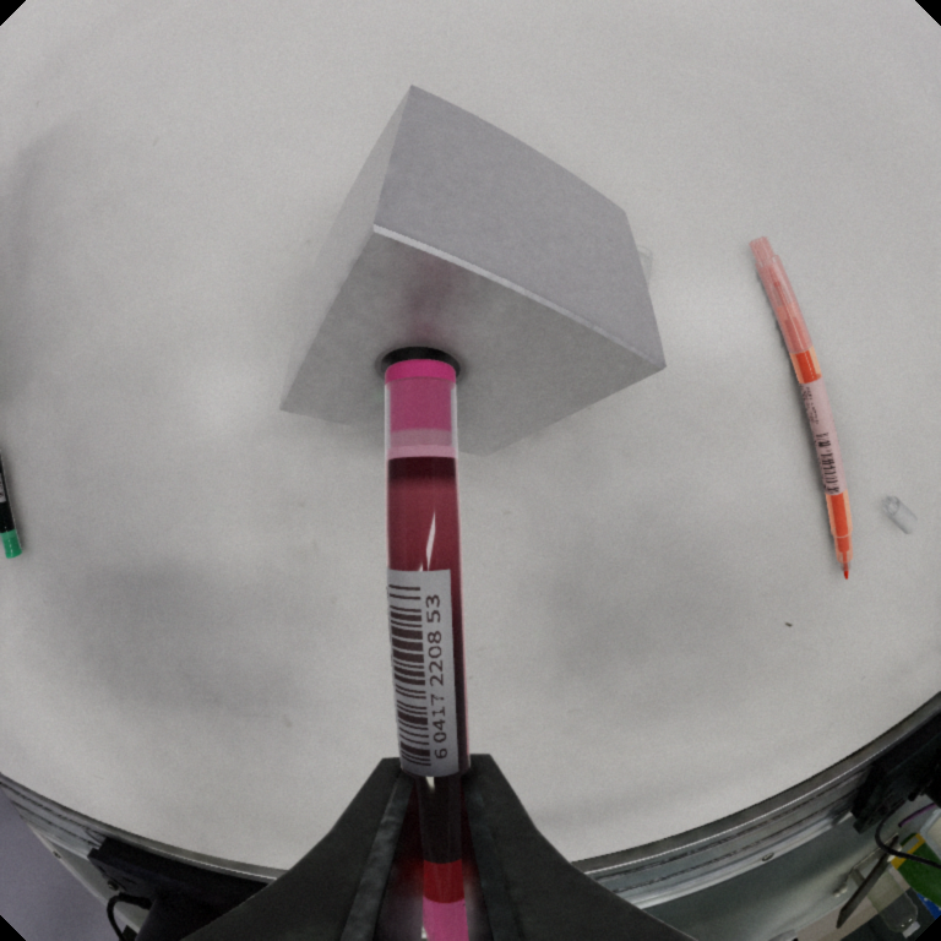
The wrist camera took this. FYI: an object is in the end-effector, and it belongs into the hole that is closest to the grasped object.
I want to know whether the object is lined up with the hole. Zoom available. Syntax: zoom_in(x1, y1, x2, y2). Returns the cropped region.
zoom_in(260, 200, 710, 650)
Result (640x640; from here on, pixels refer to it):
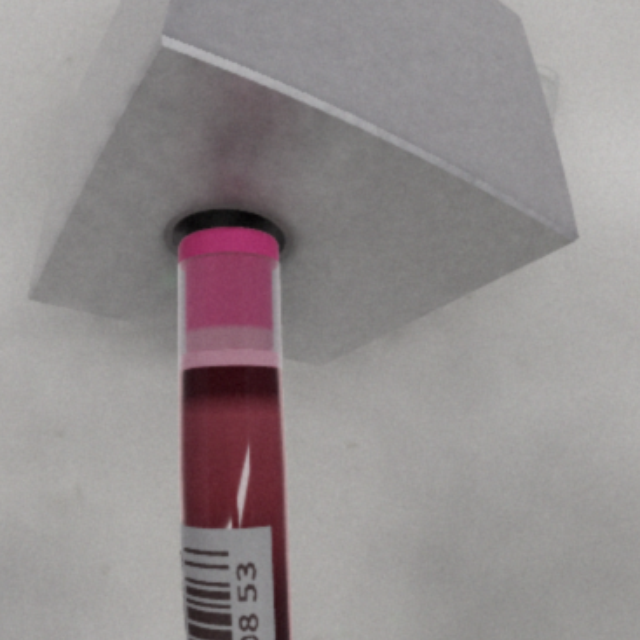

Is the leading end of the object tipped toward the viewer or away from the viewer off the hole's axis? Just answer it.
toward

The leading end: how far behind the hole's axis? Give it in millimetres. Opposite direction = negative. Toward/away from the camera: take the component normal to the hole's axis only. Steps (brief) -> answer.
Leading end at (228, 240), hole at (228, 240)
Gap along the axis ≈ 2.6 mm
Pushed straight in, it lands at (230, 218)
Its miss has a component of 22.4 px toward the viewer
Scale that way ≈ 5.12 px/mm
Offset = 22.4 / 5.12 = 4.4 mm
Answer: -4.4

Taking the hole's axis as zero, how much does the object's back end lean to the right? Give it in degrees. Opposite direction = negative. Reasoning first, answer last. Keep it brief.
Leading end at (228, 240)
30 mm back along its center line: (235, 551)
If it were straight, that would be at (211, 557)
The difference has a component of 26.0 px to the right
At about 11.21 px/mm, that's 26.0 / 11.21 = 2.3 mm
Its back end leans asin(2.3 / 30) = 4° that way, so its leading end points to the left
Answer: 4

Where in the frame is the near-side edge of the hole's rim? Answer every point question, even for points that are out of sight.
(230, 209)

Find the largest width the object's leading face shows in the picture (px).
100

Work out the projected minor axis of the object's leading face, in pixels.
30

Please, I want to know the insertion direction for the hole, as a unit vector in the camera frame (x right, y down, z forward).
[0.01, -0.95, 0.31]

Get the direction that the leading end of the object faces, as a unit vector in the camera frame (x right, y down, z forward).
[-0.03, -1.00, 0.07]

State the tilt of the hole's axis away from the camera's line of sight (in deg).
59

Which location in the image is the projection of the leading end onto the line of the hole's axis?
(226, 261)
